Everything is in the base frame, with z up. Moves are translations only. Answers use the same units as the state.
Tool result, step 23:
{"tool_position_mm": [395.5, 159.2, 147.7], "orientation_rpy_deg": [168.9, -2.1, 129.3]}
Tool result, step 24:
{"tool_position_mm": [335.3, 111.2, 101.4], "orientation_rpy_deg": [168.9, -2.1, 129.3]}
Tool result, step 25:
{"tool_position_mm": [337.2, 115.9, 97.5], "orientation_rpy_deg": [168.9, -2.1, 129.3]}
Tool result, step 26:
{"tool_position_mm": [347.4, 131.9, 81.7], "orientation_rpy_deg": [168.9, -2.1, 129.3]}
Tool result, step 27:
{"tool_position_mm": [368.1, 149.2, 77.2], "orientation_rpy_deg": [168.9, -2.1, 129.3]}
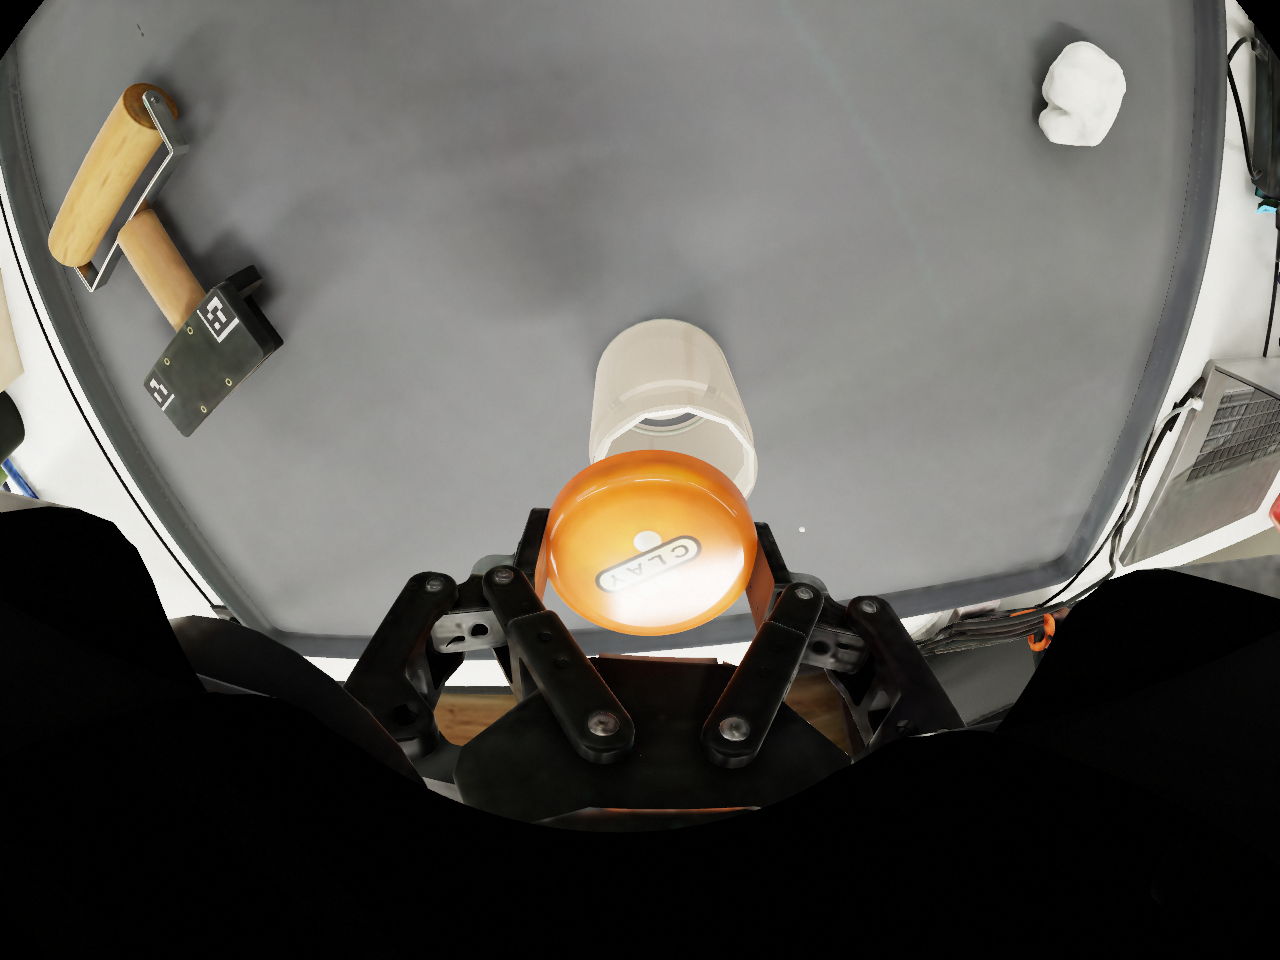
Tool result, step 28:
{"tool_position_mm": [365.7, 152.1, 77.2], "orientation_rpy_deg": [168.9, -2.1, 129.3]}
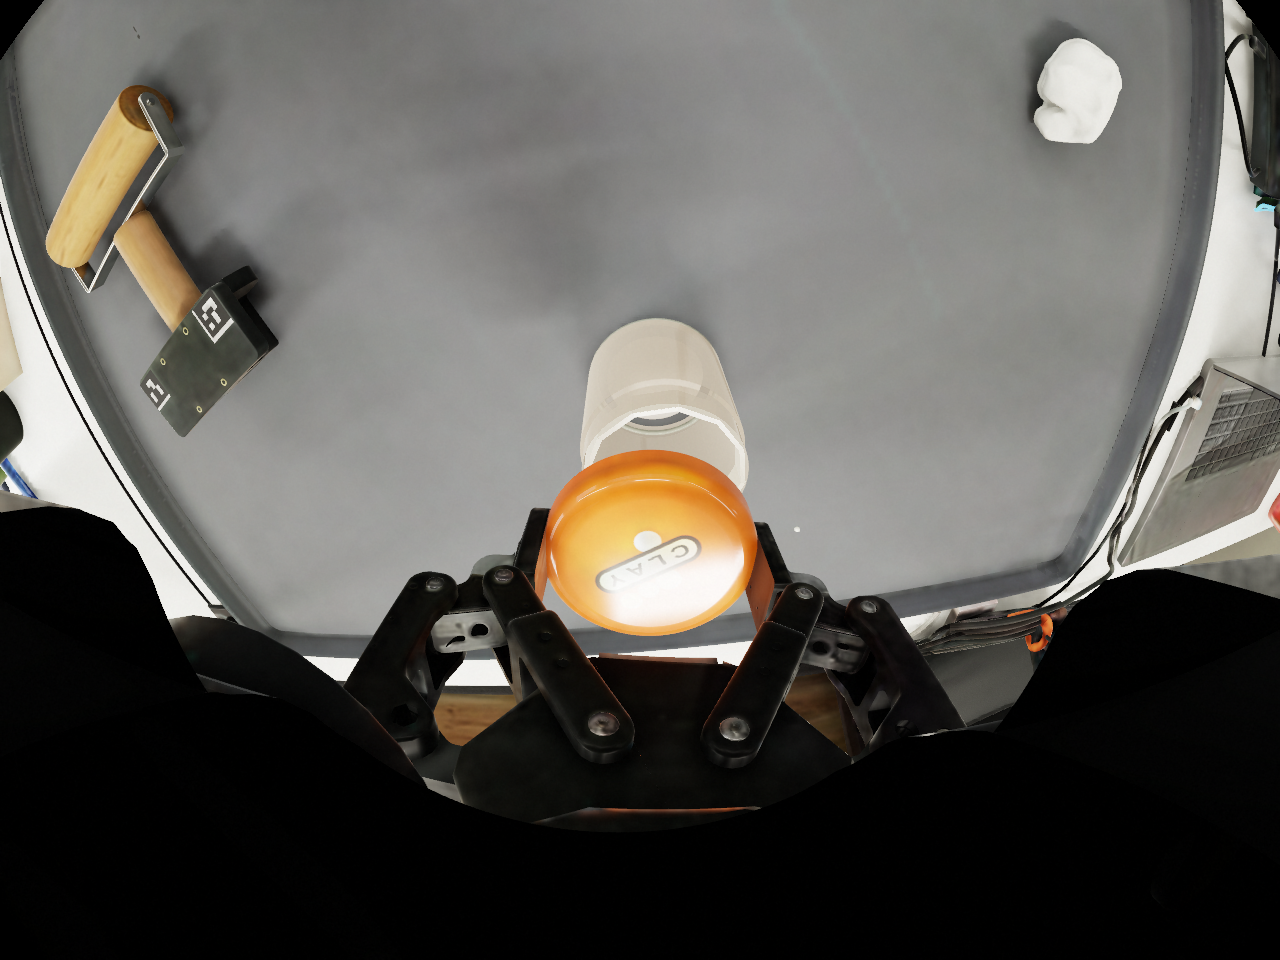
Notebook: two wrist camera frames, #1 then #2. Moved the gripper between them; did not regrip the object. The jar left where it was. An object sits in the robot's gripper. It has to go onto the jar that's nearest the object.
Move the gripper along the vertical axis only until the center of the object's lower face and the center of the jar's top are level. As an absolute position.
[365.7, 152.1, 42.8]
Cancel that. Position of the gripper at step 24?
[335.3, 111.2, 101.4]
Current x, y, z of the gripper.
[365.7, 152.1, 77.2]
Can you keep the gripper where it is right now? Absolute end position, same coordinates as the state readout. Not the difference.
[365.7, 152.1, 77.2]
